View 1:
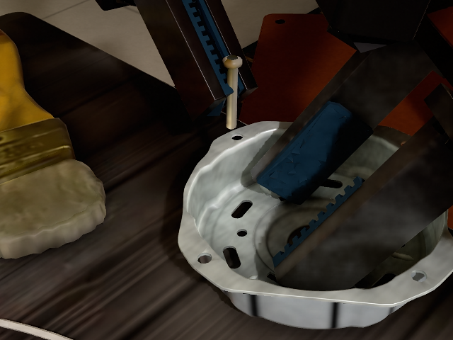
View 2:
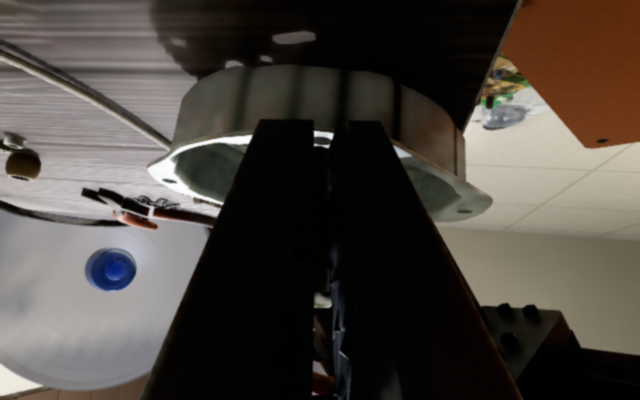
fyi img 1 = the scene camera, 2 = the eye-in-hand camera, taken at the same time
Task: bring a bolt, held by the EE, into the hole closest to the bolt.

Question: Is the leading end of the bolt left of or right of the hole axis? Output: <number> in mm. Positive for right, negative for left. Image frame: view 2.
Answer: 0
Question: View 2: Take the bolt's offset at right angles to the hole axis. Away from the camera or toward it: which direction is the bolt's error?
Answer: Toward the camera.
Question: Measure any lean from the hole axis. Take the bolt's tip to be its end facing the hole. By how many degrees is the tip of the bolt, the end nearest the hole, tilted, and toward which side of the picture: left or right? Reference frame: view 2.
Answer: 5° to the left
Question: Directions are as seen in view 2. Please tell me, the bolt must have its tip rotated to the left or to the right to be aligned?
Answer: To the right.
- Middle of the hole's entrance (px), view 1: [237, 136]
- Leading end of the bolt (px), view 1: [231, 127]
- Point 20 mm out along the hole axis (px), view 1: [234, 93]
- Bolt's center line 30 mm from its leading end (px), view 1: [232, 58]
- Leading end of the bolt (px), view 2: [318, 148]
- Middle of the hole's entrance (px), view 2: [321, 140]
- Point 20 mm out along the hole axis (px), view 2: [311, 237]
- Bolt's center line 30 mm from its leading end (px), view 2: [317, 306]
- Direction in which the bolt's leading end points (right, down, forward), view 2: [0.01, -0.97, 0.23]
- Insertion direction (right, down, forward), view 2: [0.10, -0.97, 0.23]
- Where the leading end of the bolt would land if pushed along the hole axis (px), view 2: [320, 134]
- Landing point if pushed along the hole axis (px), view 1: [231, 133]
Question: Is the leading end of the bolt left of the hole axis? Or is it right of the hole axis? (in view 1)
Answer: Left
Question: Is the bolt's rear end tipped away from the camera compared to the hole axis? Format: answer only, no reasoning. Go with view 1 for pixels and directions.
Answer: Yes
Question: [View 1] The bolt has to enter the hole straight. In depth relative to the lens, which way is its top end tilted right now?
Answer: Away from the lens
